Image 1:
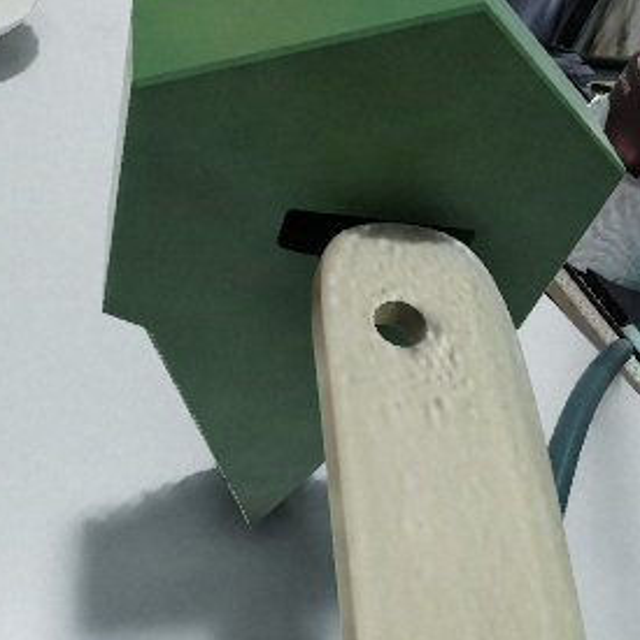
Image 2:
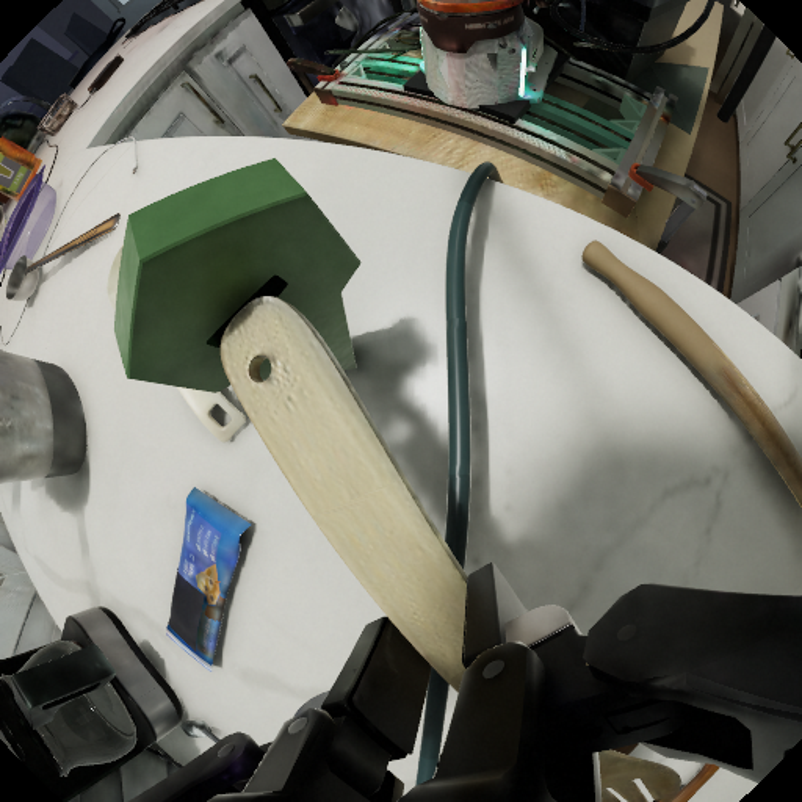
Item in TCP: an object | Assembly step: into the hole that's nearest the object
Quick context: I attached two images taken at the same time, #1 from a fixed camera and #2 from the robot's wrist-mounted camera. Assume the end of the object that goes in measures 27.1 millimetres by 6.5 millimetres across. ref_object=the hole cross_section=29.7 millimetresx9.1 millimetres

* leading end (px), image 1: (400, 234)
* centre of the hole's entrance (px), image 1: (380, 241)
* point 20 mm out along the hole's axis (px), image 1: (407, 346)
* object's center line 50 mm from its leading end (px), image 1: (460, 580)
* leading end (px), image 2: (245, 311)
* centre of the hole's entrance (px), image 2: (247, 313)
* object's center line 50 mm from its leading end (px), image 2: (339, 465)
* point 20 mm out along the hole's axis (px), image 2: (276, 365)
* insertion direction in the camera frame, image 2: [-0.57, -0.79, 0.20]
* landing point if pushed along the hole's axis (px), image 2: (242, 306)
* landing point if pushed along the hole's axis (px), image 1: (397, 224)

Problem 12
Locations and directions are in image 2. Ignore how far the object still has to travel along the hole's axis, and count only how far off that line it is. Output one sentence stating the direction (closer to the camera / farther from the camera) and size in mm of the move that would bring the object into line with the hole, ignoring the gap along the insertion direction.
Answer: Move it 4 mm farther from the camera.

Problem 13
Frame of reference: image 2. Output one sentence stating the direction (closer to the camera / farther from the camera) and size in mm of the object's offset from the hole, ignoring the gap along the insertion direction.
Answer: The object is 4 mm closer to the camera.

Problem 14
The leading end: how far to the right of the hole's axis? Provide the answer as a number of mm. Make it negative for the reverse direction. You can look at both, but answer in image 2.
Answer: 0

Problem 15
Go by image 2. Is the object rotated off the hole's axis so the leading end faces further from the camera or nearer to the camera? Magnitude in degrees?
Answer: nearer, 6°

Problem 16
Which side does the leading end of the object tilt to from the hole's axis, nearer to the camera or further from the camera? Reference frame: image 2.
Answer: nearer

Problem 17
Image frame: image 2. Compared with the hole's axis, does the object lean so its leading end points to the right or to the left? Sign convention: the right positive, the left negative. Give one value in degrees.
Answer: 0

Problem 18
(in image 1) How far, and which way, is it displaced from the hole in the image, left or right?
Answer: 3 mm right
